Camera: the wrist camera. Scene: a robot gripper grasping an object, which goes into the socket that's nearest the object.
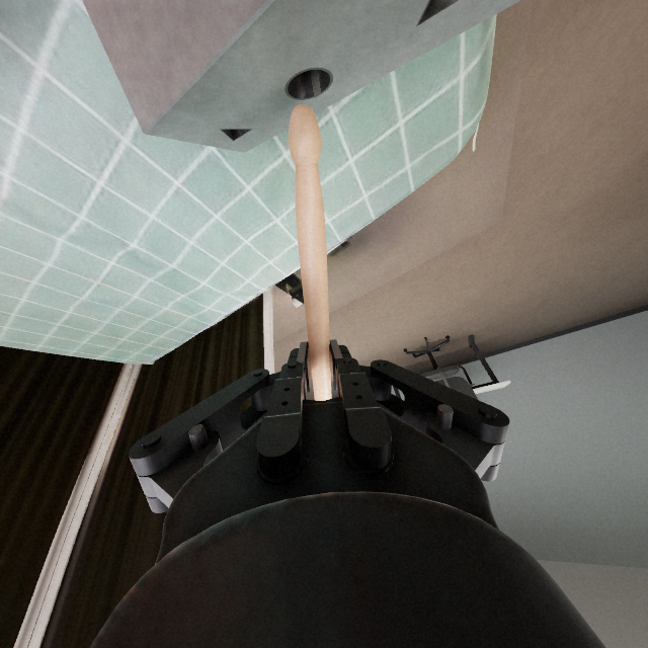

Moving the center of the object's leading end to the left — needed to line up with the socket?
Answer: No
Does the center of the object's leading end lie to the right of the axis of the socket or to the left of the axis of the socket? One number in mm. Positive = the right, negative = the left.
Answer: -3.9
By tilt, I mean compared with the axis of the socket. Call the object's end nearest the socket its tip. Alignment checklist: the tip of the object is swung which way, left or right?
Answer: right
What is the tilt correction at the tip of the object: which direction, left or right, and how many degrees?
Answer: Left, 8°
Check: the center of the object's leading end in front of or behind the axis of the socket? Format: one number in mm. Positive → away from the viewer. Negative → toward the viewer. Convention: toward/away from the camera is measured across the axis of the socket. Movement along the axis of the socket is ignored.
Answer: -2.9
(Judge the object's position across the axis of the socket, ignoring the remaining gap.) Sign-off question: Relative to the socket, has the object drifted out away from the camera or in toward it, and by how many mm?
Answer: In toward the camera, 2.9 mm
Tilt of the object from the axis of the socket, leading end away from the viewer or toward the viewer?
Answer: Toward
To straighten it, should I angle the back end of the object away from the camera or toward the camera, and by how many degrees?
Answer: Toward the camera, 6 degrees
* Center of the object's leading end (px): (302, 106)
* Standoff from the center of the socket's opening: 6.4 mm
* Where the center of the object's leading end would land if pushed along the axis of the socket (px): (298, 83)
